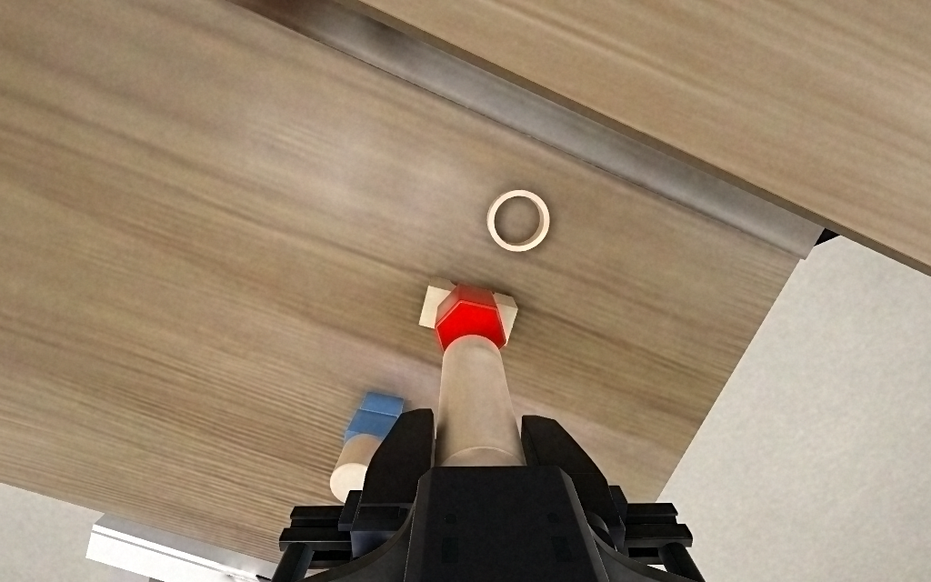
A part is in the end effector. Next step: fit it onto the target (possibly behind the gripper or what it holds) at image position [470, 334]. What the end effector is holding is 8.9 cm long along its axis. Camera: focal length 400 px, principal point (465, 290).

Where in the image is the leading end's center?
(472, 361)
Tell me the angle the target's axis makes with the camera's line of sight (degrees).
21°
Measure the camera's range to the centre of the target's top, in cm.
22.8 cm
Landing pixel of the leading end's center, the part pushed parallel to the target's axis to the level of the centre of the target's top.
(470, 342)
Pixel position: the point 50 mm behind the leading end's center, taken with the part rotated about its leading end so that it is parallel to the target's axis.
(476, 416)
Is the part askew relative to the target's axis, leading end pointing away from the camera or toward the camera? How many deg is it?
0°
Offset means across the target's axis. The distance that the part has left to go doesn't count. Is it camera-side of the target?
No.
